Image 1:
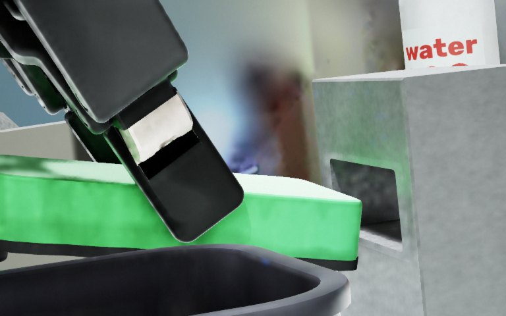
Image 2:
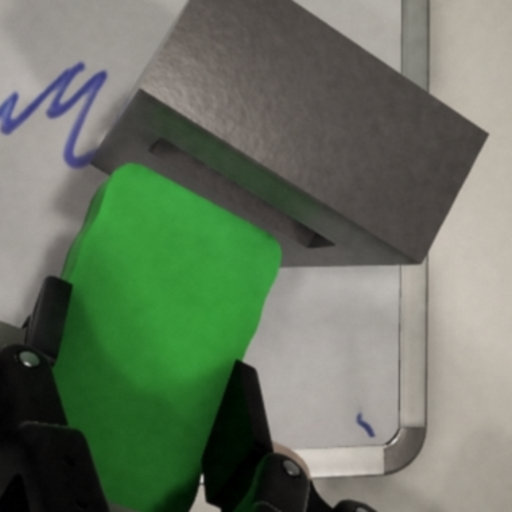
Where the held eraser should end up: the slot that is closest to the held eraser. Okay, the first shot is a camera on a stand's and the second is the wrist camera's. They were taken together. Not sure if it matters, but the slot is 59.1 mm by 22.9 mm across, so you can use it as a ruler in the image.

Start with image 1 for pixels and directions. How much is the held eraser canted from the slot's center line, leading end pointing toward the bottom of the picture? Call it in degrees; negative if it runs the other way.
+11

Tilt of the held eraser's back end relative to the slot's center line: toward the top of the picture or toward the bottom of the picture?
up

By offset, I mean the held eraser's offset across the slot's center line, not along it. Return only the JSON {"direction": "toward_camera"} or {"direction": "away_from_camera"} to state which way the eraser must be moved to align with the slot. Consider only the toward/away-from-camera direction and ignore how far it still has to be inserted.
{"direction": "toward_camera"}

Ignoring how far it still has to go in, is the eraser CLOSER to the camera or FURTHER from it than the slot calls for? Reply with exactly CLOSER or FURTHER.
FURTHER

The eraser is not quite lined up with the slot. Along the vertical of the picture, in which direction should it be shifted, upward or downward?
Upward

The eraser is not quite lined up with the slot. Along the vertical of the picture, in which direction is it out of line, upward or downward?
Downward

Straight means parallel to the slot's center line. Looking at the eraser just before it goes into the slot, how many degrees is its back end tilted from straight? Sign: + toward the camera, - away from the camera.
+6°

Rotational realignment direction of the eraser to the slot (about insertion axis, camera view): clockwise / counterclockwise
counterclockwise

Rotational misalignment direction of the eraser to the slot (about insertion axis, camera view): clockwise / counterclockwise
clockwise
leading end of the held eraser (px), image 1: [331, 222]
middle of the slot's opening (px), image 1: [363, 201]
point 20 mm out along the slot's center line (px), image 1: [298, 210]
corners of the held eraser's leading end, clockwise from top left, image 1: [306, 179], [368, 201], [360, 270], [299, 240]
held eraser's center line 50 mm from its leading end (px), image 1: [172, 211]
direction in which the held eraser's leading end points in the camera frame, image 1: [0.94, 0.08, 0.33]
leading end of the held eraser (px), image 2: [196, 205]
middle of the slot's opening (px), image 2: [239, 196]
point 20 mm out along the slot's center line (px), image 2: [206, 256]
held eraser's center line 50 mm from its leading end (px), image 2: [133, 362]
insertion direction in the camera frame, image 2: [0.48, -0.87, 0.09]
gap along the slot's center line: 8 mm
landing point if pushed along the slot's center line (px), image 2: [208, 183]
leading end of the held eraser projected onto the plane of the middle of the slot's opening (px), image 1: [355, 219]
